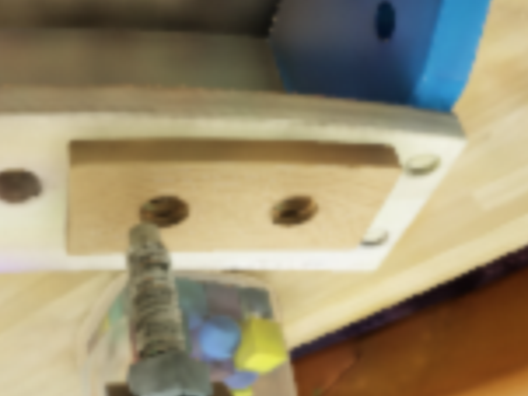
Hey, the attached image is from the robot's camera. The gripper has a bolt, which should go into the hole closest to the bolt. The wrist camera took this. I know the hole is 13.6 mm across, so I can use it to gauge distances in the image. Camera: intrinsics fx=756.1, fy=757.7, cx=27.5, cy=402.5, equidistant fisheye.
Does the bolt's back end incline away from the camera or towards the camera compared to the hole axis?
towards
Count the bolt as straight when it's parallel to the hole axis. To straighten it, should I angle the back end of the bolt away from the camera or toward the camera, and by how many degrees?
Away from the camera, 5 degrees
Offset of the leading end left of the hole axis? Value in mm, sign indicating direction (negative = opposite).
6.0
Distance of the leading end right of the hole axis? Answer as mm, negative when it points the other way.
-6.0
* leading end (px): x=143, y=231
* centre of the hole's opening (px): x=163, y=213
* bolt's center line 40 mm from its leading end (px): x=163, y=367
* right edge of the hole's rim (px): x=189, y=209
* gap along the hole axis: 5.6 mm
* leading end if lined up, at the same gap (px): x=166, y=230
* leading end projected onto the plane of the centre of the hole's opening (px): x=141, y=214
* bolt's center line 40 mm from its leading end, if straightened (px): x=163, y=373
